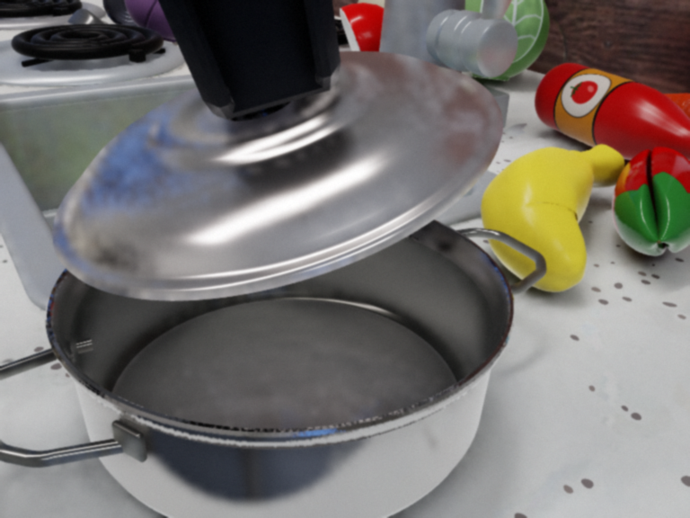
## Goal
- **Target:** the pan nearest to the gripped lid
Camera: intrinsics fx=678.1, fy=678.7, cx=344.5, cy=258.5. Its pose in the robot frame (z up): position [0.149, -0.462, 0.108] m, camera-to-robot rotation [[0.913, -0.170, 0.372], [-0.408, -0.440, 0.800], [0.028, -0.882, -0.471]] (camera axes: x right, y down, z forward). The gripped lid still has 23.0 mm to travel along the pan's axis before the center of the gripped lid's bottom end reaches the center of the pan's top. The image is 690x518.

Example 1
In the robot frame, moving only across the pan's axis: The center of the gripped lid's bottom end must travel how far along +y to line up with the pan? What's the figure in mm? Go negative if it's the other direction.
-12
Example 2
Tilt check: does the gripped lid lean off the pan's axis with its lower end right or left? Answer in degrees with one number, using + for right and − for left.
+15.1
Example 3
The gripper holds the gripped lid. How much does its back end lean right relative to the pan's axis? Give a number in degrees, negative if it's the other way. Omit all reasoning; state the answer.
-15.1
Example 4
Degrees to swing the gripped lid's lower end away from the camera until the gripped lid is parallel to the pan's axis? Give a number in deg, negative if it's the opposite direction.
-5.5
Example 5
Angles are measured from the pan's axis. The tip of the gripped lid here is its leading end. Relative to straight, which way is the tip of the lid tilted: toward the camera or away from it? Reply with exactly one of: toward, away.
away
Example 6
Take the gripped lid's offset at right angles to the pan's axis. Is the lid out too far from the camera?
Yes
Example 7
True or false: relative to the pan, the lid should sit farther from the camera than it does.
False
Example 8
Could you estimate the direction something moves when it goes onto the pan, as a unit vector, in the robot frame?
[0.00, 0.00, -1.00]
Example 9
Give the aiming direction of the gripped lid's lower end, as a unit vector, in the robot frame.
[0.28, 0.00, -0.96]
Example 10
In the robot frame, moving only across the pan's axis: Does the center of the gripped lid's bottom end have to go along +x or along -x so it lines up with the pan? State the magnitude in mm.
-x, 2 mm
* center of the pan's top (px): (286, 277)
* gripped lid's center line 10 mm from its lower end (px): (261, 116)
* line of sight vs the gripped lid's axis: 65.9°
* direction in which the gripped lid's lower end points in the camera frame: [0.22, 0.80, 0.56]
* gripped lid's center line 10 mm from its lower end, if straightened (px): (274, 113)
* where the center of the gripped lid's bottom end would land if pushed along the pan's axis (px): (277, 251)
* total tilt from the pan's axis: 16.0°
